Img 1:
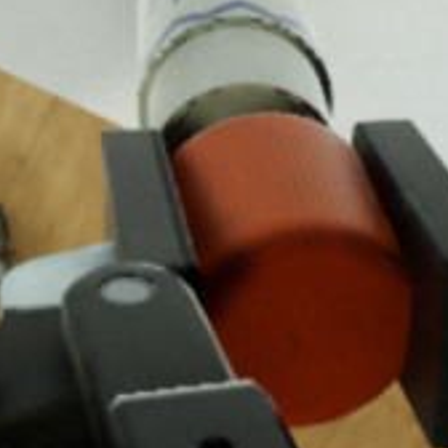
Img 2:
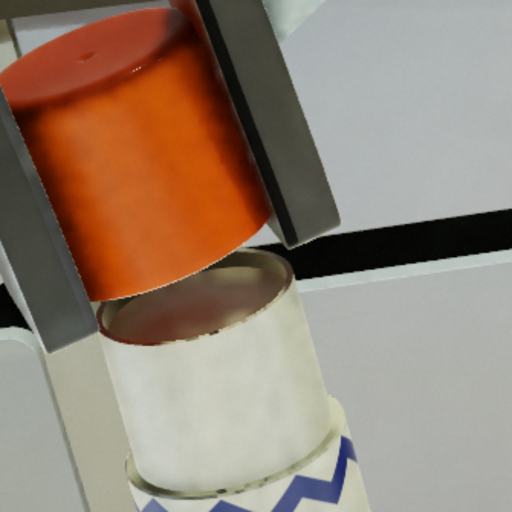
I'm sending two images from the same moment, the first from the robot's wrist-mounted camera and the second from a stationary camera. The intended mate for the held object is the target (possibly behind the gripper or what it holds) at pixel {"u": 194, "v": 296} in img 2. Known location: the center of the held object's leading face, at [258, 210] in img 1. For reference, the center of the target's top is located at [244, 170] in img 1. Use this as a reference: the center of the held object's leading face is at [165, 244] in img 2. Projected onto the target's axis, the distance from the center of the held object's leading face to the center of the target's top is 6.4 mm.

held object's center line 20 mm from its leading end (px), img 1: [291, 311]
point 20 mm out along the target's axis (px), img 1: [257, 250]
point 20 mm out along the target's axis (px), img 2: [150, 141]
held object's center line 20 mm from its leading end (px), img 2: [100, 91]
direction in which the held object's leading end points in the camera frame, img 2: [0.34, 0.88, 0.32]
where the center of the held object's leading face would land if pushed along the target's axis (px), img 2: [178, 293]
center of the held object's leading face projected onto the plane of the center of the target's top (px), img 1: [254, 187]

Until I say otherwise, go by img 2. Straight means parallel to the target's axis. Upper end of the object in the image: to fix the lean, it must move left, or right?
right

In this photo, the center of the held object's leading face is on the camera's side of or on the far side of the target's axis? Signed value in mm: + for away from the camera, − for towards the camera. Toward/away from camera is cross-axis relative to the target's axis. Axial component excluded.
2.0

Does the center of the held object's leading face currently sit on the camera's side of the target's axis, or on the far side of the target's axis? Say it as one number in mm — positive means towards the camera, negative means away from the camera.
-2.0

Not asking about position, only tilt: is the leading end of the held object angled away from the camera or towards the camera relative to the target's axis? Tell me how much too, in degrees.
towards, 4°

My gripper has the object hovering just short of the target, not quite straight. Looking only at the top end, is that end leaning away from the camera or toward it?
Away from the camera.

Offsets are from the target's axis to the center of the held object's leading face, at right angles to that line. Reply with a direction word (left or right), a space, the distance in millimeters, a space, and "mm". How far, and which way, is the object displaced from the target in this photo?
left 1.6 mm

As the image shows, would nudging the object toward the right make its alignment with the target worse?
No

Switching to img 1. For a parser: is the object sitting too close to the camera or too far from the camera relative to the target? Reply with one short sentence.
It is too far from the camera.
